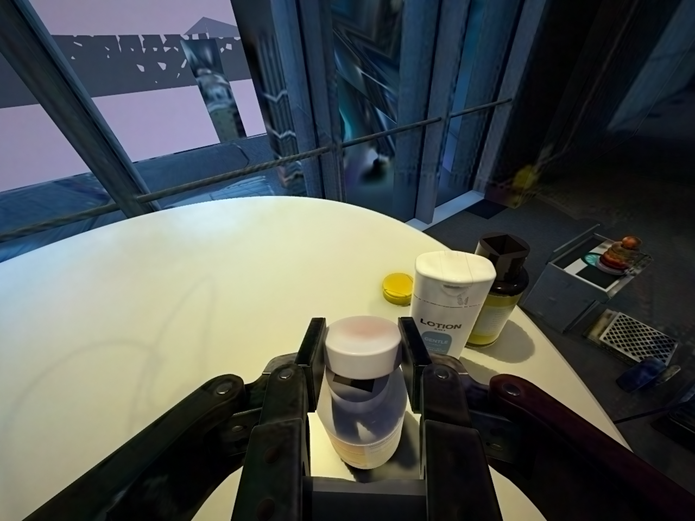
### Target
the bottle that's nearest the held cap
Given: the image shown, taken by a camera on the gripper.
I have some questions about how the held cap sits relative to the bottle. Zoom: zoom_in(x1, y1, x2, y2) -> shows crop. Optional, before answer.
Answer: zoom_in(290, 280, 450, 440)
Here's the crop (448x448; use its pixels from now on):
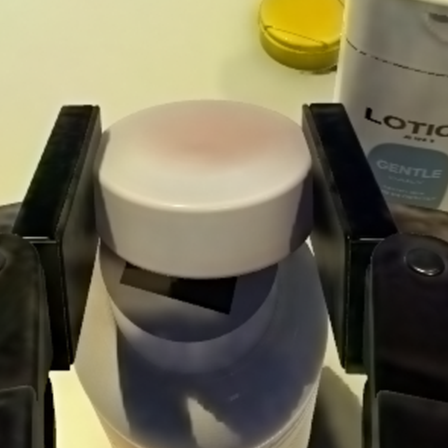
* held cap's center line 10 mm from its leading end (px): (201, 155)
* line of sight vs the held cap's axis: 58°
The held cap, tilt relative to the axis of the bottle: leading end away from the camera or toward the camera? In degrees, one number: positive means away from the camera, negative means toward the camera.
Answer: -29
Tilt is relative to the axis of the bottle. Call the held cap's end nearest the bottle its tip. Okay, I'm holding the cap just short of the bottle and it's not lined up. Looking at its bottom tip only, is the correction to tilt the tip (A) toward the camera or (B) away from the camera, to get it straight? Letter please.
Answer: B
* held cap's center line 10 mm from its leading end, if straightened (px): (201, 176)
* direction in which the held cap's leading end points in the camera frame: [0.06, 0.98, 0.18]
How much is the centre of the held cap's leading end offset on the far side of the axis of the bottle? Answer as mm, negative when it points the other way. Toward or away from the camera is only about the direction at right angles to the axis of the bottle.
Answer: 0
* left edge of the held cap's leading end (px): (93, 212)
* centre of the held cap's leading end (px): (204, 206)
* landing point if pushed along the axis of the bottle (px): (207, 240)
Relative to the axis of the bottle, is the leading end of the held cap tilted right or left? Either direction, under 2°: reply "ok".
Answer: left
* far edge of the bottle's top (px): (180, 163)
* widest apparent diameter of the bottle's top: 181 px
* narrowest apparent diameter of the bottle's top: 176 px
